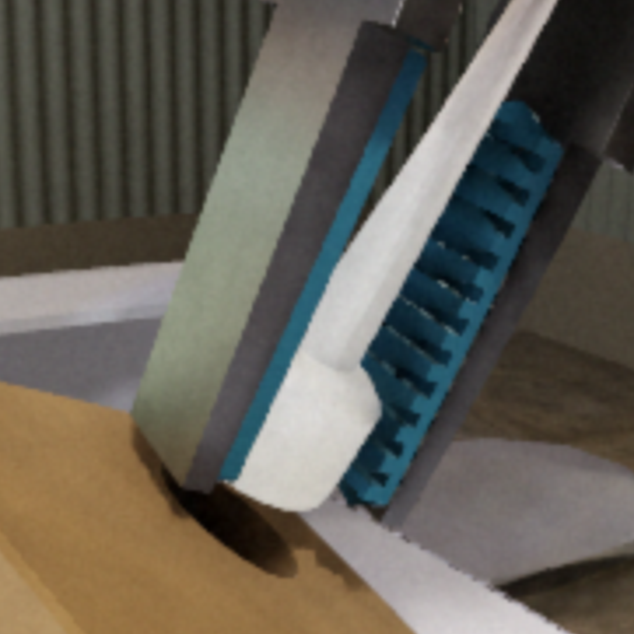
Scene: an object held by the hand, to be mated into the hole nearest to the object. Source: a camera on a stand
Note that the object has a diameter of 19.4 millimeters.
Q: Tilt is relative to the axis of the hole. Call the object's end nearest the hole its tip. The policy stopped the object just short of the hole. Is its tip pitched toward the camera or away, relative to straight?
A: Its tip is pitched away from the camera.

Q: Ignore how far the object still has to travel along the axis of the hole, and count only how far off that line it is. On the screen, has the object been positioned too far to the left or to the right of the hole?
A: It has been positioned too far to the left.

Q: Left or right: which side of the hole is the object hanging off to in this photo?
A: left

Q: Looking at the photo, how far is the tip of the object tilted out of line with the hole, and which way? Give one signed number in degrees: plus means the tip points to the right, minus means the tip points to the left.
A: 6°

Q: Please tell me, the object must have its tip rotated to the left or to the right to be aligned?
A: To the left.

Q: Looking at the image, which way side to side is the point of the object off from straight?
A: Right

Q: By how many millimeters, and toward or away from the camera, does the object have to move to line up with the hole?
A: 3 mm toward the camera.

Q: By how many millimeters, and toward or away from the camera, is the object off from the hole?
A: 3 mm away from the camera.

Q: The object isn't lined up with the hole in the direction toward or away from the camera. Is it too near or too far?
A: Too far
